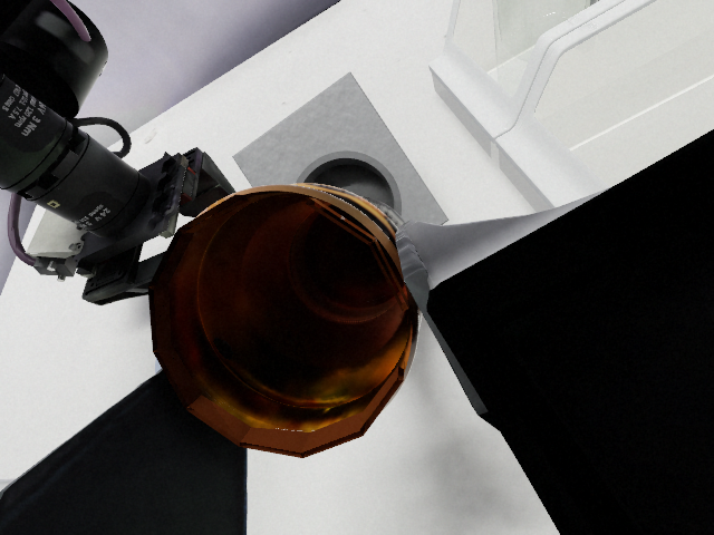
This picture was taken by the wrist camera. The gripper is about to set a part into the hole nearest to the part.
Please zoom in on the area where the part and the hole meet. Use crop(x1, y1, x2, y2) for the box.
crop(180, 70, 520, 410)
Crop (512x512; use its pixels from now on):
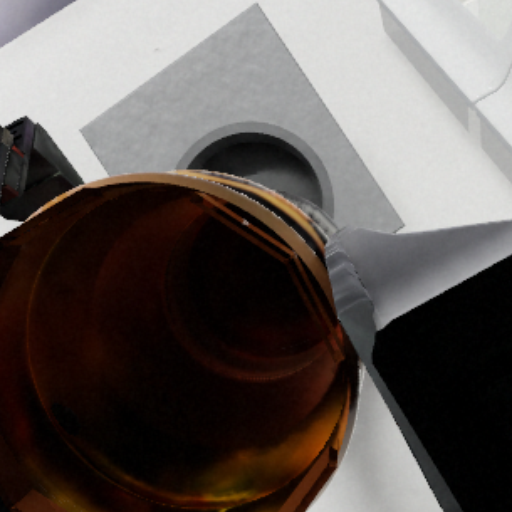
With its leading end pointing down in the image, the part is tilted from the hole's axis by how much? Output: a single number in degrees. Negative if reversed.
-8
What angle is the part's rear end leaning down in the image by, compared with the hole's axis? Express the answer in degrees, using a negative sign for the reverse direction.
8
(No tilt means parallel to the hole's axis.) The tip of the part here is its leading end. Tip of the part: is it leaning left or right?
Right.
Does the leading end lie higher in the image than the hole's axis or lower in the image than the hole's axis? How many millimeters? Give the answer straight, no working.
32 mm lower
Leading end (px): [270, 275]
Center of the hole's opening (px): [248, 207]
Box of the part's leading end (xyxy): [196, 196, 348, 349]
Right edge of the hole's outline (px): [323, 206]
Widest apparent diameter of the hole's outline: 150 px
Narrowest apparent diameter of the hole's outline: 146 px
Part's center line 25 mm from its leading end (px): [260, 283]
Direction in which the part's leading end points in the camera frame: [0.15, -0.17, 0.98]
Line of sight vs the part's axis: 11 deg
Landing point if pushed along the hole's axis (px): [275, 275]
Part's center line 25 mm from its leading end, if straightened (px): [265, 274]
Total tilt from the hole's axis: 9 deg
